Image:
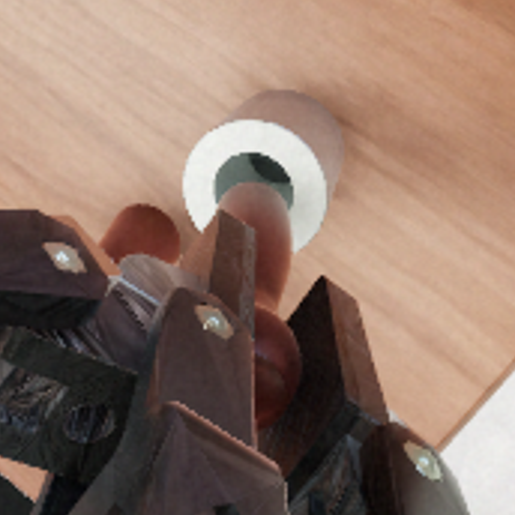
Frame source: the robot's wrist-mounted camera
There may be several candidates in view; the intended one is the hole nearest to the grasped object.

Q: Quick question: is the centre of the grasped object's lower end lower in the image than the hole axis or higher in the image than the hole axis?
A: Lower

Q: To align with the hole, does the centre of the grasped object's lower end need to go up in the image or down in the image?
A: Up

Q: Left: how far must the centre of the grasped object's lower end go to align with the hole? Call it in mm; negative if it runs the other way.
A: +0.5

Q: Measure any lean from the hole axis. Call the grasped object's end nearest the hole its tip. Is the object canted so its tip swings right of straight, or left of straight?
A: Left
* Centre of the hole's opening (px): (252, 191)
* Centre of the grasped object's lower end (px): (252, 215)
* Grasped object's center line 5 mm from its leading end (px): (251, 223)
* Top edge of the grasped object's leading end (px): (252, 180)
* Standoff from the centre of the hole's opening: 2.7 mm
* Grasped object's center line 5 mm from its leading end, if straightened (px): (247, 222)
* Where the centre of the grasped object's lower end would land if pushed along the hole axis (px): (254, 211)
